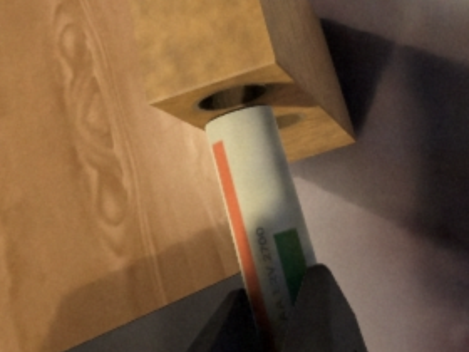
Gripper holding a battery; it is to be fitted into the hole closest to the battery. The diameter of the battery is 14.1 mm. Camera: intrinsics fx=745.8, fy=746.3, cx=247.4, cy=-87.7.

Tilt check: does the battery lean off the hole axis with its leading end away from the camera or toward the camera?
Toward

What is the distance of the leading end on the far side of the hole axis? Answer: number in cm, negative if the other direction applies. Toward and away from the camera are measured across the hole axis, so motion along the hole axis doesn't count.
-0.4

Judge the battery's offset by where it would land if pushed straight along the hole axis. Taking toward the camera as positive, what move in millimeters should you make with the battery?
-4 mm

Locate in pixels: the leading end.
x=237, y=113

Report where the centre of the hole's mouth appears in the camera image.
x=232, y=97

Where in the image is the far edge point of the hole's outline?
x=234, y=106

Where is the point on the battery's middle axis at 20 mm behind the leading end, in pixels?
x=265, y=215

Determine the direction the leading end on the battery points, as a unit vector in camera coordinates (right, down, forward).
[-0.27, -0.86, 0.43]

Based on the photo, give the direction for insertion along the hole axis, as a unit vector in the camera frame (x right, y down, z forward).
[-0.24, -0.85, 0.47]

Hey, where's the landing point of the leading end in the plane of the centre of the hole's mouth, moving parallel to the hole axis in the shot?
x=232, y=92
